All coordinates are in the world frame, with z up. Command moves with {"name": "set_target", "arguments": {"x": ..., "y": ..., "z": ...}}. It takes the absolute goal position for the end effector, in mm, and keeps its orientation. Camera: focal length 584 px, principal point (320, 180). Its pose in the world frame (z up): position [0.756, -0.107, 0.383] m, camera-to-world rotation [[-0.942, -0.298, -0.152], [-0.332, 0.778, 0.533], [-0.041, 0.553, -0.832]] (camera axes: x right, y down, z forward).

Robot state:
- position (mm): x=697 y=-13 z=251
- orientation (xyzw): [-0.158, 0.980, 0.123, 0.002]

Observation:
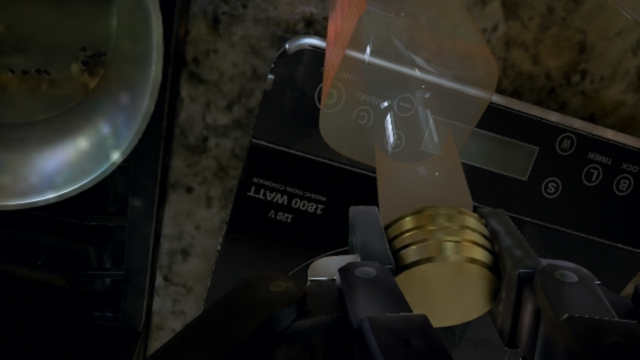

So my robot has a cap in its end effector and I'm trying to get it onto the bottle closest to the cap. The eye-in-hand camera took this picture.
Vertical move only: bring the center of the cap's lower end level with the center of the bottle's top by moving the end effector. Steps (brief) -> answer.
Now at x=697 y=-13 z=251
Move by x=0 y=0 z=-5
x: 697 + 0 = 697
y: -13 + 0 = -13
z: 251 - 5 = 246
Answer: {"name": "set_target", "arguments": {"x": 697, "y": -13, "z": 246}}
